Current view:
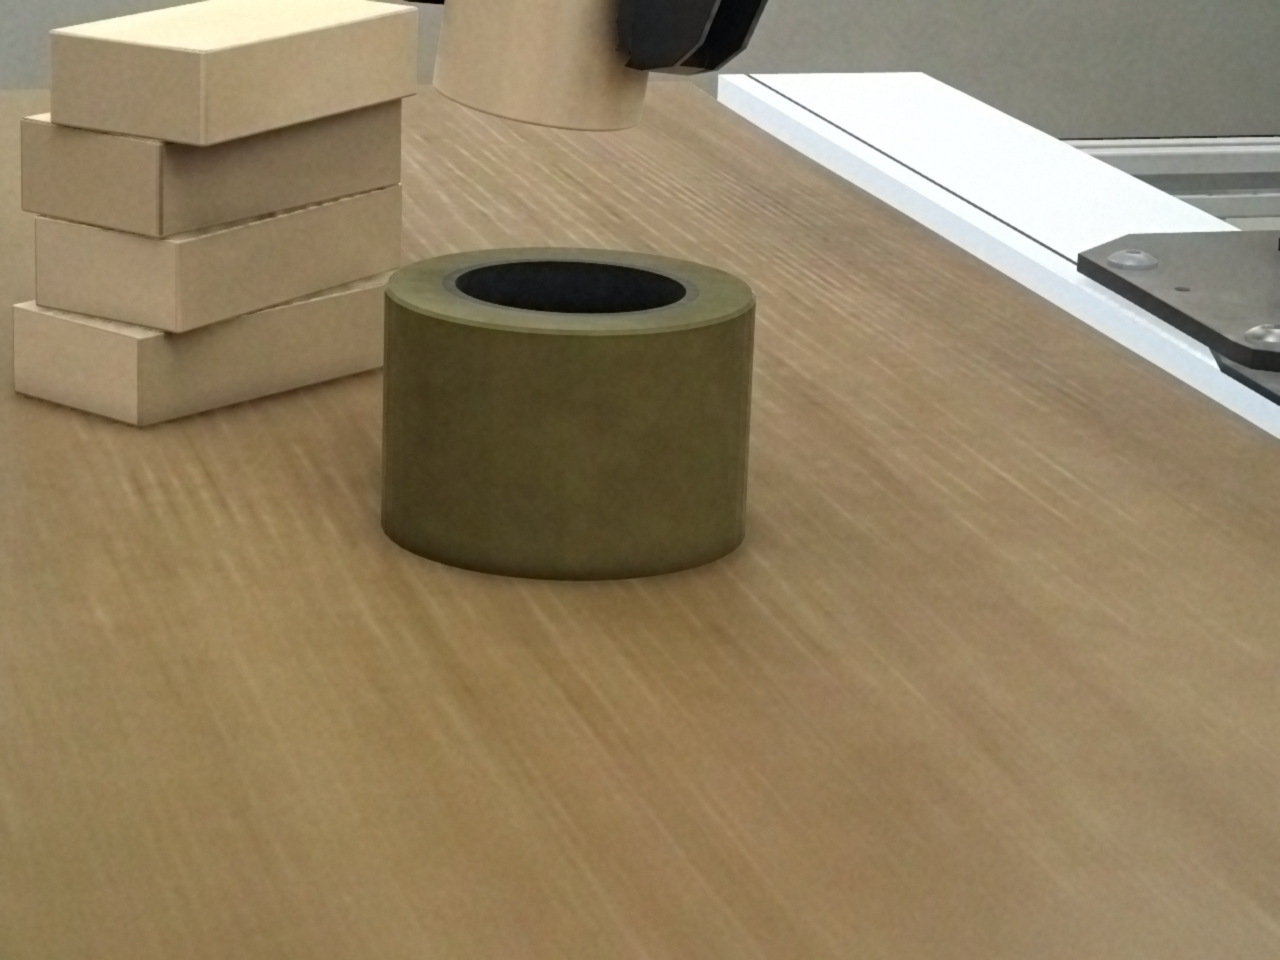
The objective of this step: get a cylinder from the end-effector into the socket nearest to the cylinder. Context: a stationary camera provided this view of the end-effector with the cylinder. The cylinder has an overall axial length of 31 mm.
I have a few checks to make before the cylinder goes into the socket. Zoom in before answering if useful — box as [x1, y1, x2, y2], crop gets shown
[250, 0, 880, 630]
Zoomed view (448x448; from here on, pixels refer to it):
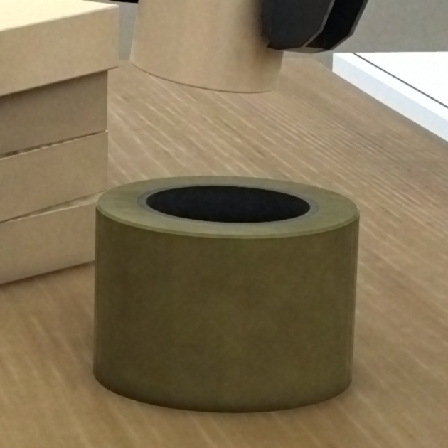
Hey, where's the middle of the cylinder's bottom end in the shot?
[203, 73]
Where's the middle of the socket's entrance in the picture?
[228, 203]
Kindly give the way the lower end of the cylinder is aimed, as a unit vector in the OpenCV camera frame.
[-0.17, 0.93, 0.31]
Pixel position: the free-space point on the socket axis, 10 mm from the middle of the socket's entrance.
[229, 154]
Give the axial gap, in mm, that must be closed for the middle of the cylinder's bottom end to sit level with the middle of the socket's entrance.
27.5 mm
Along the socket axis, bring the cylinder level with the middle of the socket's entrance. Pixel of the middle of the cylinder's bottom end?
[199, 212]
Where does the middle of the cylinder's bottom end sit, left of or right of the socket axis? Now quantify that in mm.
5.5 mm left
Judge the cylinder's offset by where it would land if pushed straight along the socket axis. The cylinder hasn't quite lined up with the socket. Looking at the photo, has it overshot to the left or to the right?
It has overshot to the left.
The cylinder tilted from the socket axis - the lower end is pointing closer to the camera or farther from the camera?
Farther
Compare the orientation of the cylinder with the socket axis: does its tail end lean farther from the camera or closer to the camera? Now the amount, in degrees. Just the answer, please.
2 deg closer
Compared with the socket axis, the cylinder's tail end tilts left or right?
Right
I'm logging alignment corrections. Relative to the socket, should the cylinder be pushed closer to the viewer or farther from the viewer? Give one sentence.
It should be pushed farther from the viewer.
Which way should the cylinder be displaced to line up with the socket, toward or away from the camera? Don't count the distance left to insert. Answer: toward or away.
away
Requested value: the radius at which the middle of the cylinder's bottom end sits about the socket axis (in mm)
10.2
